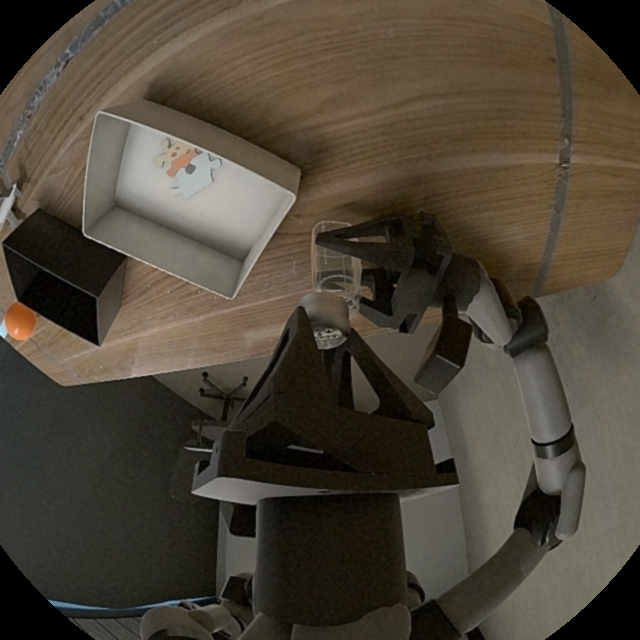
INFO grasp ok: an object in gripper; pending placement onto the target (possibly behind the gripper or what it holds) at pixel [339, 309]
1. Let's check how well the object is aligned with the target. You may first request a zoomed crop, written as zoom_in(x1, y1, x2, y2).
zoom_in(250, 220, 380, 350)
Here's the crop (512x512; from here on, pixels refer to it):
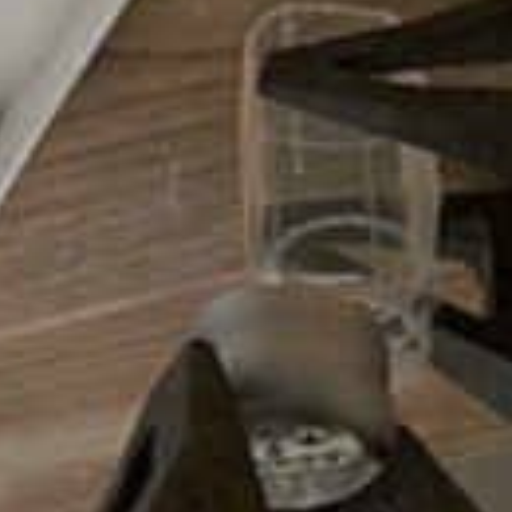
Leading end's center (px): (285, 354)
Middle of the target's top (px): (350, 351)
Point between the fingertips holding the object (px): (282, 406)
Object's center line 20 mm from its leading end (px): (281, 457)
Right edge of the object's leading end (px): (390, 353)
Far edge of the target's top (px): (351, 404)
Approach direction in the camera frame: [-0.01, -0.75, 0.66]
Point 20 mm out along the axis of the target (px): (357, 436)
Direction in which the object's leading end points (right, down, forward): [0.04, -0.79, 0.62]
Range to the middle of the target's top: 19.6 cm
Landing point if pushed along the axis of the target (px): (284, 277)
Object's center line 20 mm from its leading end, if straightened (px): (287, 453)
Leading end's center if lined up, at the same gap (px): (356, 427)

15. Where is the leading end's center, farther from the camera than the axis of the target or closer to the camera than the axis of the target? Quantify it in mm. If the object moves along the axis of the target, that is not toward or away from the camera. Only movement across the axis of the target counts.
Closer, 19.4 mm

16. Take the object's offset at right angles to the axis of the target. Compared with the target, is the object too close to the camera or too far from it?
Too close
